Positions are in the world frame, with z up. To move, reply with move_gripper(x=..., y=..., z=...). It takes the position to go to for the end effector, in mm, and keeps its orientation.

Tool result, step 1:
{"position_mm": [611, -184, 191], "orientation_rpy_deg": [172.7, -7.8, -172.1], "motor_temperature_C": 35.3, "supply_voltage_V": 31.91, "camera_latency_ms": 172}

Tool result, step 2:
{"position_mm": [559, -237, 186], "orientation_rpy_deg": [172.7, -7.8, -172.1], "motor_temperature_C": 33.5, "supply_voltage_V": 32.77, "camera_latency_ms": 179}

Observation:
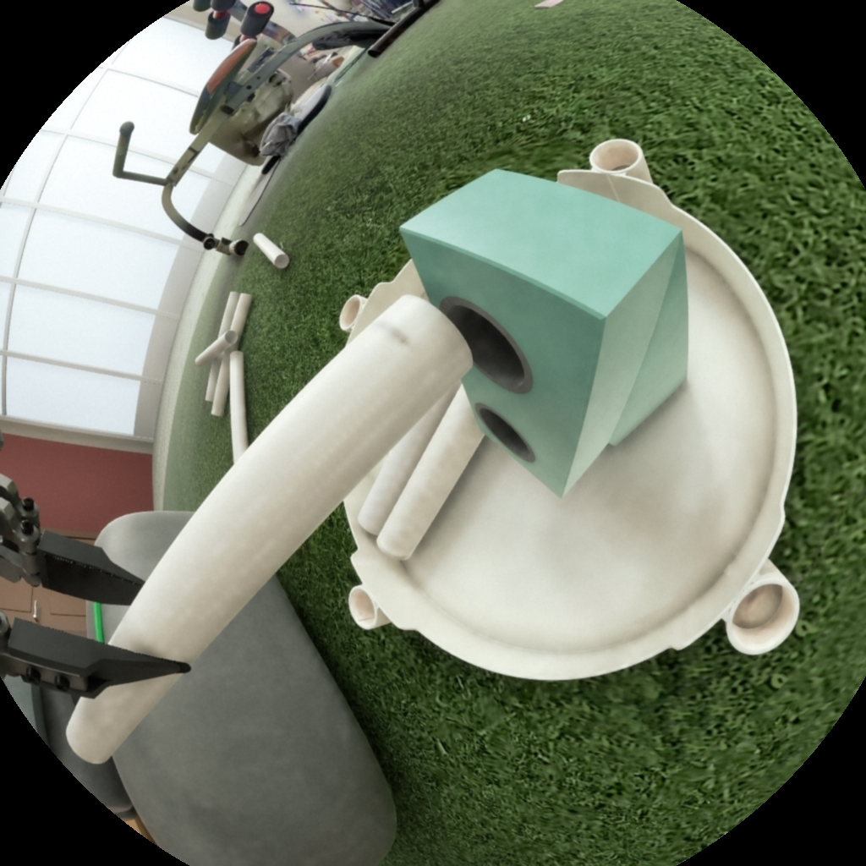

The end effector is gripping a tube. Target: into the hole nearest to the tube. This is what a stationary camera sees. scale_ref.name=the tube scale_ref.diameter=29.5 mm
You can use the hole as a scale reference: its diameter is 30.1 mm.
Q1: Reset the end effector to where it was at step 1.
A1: move_gripper(x=611, y=-184, z=191)
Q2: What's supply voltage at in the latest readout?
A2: 32.77 V
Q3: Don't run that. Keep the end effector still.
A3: move_gripper(x=559, y=-237, z=186)
